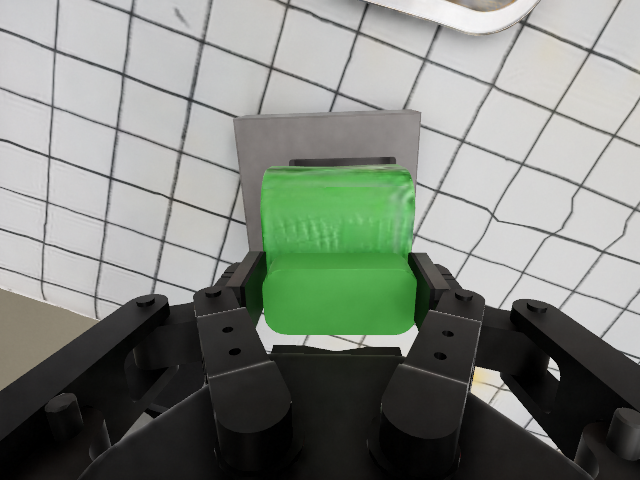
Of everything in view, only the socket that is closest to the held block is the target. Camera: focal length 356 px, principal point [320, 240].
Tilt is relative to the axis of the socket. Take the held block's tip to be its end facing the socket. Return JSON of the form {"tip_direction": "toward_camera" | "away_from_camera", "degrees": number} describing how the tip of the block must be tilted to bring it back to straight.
{"tip_direction": "toward_camera", "degrees": 5}
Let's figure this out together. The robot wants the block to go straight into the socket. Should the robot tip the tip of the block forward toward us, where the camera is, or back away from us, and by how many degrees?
Forward toward us, 5 degrees.
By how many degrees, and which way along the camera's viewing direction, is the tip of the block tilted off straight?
5° away from the camera
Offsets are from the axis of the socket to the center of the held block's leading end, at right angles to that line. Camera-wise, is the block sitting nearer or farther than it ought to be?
nearer
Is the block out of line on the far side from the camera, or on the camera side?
On the camera side, 8.1 mm.
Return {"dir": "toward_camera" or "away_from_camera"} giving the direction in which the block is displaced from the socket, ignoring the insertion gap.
{"dir": "toward_camera"}
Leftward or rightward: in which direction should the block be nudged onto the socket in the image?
Rightward
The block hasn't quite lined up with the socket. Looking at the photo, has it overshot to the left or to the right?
It has overshot to the left.
